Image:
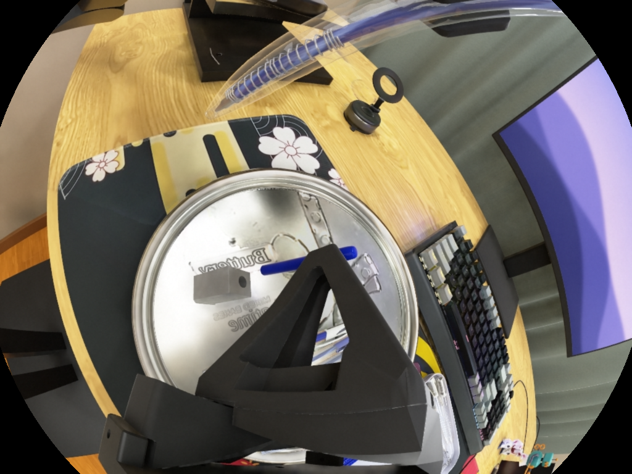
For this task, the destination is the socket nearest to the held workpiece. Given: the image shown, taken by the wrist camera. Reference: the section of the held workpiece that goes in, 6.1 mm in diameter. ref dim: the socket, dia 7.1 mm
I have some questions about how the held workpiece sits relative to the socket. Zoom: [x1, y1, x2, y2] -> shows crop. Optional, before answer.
[230, 220, 330, 320]
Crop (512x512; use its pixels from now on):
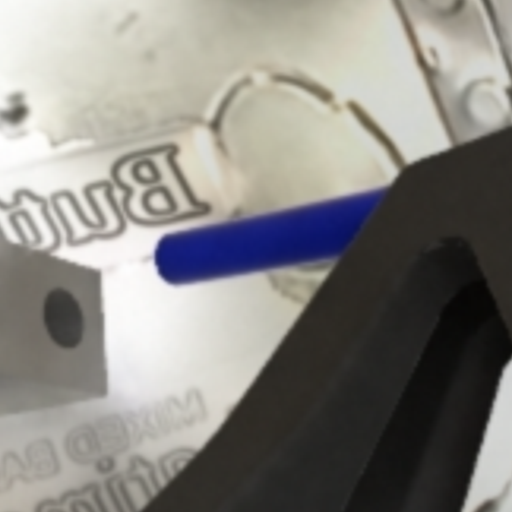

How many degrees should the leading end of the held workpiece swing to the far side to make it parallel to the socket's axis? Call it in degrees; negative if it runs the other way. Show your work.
If it were straight, the held workpiece would be seen about 56° from end-on
It's seen about 47° from end-on
Its back end leans 56 - 47 = 9° to the near side, so its leading end points to the far side
Final answer: -9

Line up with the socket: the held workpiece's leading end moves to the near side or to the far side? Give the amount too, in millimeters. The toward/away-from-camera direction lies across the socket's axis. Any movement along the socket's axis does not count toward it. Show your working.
Leading end at [172, 260], socket at [63, 318]
Gap along the axis ≈ 14.6 mm
Pushed straight in, it lands at [74, 285]
Its miss has a component of 18.2 px to the far side
Scale that way ≈ 5.31 px/mm
Offset = 18.2 / 5.31 = 3.4 mm
Final answer: 3.4 mm to the near side

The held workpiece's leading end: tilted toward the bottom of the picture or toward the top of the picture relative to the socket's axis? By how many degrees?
3° up
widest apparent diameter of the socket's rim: 62 px
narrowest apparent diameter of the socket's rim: 38 px
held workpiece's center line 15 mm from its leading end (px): [275, 240]
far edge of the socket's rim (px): [82, 313]
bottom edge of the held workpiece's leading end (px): [178, 287]
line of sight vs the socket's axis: 50°
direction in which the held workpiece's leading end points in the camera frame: [-0.85, 0.23, 0.48]
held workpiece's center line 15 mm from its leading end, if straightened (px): [285, 229]
